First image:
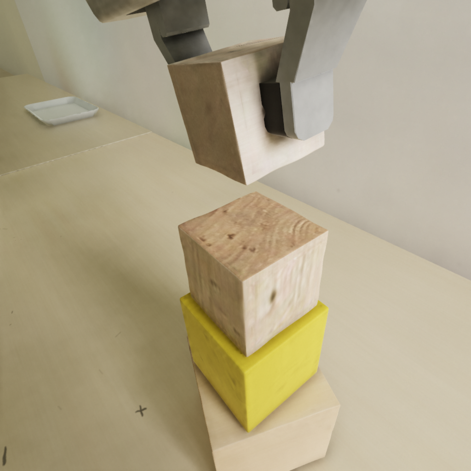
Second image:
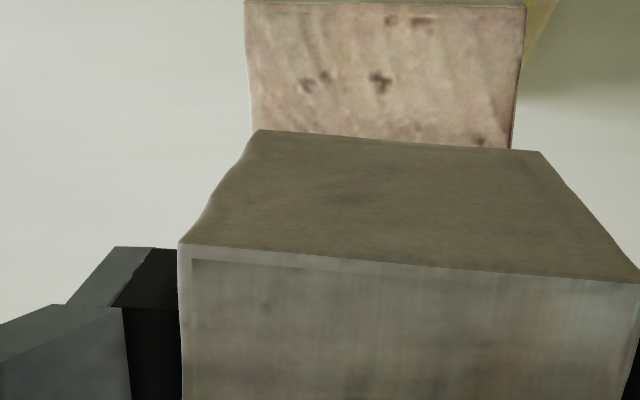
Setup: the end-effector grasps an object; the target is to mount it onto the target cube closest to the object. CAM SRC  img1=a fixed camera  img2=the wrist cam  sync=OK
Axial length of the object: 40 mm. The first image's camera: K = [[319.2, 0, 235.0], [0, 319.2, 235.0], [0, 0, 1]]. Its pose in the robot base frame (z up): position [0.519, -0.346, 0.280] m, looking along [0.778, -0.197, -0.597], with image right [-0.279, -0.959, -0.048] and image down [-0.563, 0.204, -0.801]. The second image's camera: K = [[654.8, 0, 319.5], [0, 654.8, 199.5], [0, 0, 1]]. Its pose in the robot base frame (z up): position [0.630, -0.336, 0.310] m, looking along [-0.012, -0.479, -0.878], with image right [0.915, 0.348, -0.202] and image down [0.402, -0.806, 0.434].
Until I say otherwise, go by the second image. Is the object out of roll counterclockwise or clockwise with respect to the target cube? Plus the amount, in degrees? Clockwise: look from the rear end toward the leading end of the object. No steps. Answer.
clockwise, 4 deg
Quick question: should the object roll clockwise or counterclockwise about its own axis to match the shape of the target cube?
counterclockwise
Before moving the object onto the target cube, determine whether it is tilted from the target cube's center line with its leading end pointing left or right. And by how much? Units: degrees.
left, 6 deg
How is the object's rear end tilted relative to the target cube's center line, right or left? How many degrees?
right, 6 deg
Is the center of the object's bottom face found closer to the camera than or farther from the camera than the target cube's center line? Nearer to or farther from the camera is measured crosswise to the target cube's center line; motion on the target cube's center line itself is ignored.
farther
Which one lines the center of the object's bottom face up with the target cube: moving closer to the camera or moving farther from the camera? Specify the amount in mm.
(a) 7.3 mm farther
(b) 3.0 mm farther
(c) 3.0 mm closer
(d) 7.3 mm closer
d
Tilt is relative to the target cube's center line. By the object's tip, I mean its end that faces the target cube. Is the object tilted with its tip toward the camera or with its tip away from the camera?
It's tilted 7° with its tip away from the camera.
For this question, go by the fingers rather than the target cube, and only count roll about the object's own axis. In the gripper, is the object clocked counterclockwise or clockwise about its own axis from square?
clockwise
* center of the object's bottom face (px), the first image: (257, 155)
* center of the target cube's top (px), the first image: (250, 227)
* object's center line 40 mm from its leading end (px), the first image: (238, 48)
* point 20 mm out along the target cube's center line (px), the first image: (249, 188)
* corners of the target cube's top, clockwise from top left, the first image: (176, 225), (256, 189), (330, 229), (242, 282)
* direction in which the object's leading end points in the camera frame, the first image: [0.20, 0.80, 0.56]
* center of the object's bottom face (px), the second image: (383, 266)
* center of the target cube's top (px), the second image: (375, 139)
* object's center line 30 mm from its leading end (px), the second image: (386, 389)
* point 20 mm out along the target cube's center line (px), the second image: (360, 183)
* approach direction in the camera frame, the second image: [0.20, -0.43, 0.88]
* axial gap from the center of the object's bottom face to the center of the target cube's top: 30.7 mm
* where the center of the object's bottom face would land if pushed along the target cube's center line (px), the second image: (401, 183)
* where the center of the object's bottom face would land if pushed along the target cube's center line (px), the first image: (257, 215)
